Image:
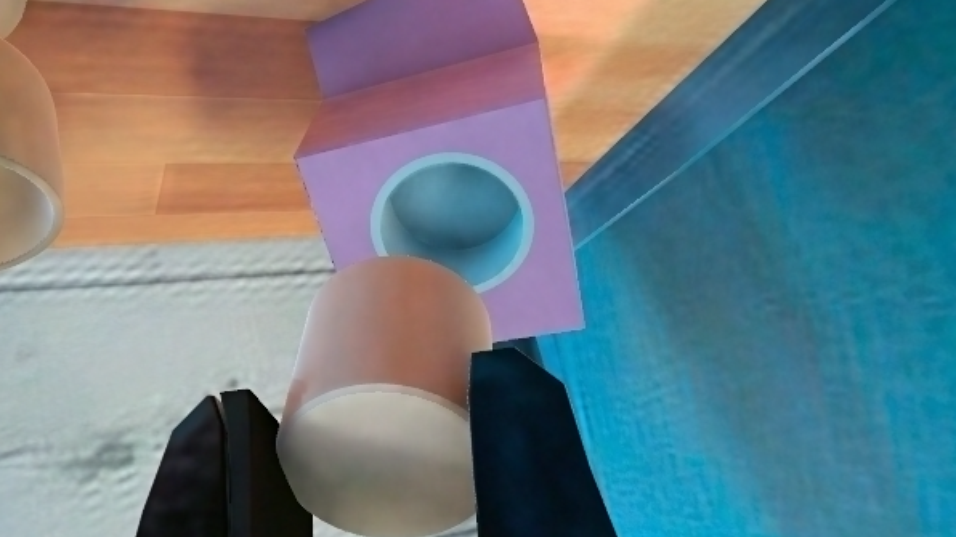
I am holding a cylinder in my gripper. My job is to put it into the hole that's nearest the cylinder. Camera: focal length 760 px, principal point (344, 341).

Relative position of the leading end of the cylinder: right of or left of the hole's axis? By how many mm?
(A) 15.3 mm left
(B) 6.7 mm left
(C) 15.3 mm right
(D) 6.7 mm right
B
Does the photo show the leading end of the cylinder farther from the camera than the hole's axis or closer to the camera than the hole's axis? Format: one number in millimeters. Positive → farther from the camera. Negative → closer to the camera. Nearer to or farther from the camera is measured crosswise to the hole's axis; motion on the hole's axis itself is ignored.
-6.1
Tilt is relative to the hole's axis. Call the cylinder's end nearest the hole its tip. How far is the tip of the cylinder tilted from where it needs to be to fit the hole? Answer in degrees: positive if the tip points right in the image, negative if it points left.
-3.1°
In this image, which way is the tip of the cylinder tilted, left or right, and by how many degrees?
Left, 3.1 degrees
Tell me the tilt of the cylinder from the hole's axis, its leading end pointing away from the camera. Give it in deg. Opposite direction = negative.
-0.2
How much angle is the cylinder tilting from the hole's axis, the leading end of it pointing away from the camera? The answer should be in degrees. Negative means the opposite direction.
-0.2
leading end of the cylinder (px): (397, 334)
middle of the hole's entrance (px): (450, 229)
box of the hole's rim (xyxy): [380, 162, 523, 289]
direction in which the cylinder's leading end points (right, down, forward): [0.11, -0.61, 0.79]
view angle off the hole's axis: 28.7 deg
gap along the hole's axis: 46.8 mm
